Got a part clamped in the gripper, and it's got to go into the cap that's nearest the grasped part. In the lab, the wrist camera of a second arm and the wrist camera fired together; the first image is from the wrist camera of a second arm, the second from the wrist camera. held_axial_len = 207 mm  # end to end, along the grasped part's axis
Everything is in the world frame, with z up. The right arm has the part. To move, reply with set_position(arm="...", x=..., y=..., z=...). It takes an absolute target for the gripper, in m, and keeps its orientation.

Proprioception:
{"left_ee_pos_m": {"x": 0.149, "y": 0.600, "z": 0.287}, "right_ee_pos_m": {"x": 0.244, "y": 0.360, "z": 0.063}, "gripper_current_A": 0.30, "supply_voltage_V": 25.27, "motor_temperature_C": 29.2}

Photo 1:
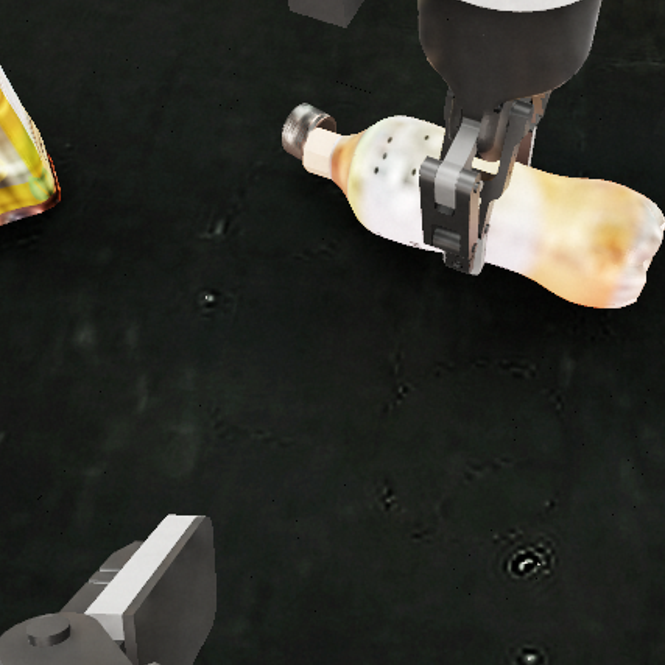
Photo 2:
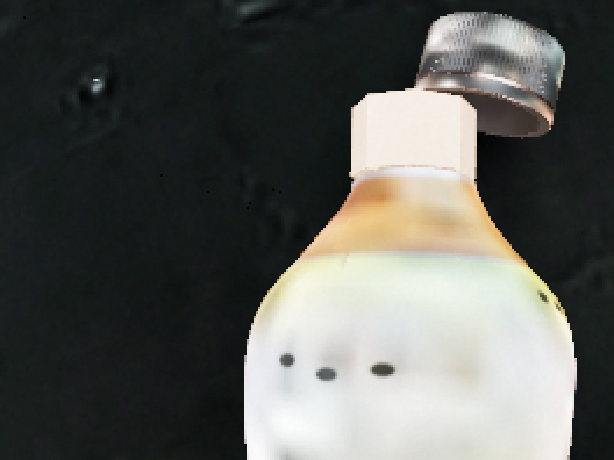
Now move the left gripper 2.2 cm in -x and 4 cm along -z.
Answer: set_position(arm="left", x=0.127, y=0.600, z=0.247)
